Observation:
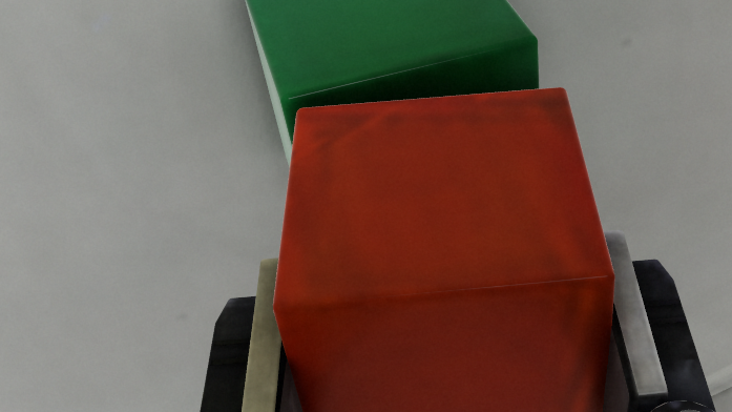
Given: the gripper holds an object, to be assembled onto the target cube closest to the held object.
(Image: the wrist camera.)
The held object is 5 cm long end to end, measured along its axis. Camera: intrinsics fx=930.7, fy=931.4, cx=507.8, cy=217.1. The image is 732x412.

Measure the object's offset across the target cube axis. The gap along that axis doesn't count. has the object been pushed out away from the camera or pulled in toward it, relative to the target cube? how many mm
pushed out away from the camera, 2 mm

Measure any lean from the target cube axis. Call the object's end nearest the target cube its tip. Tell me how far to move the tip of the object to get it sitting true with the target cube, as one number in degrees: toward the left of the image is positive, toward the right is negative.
14.4°

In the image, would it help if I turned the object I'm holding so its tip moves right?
No
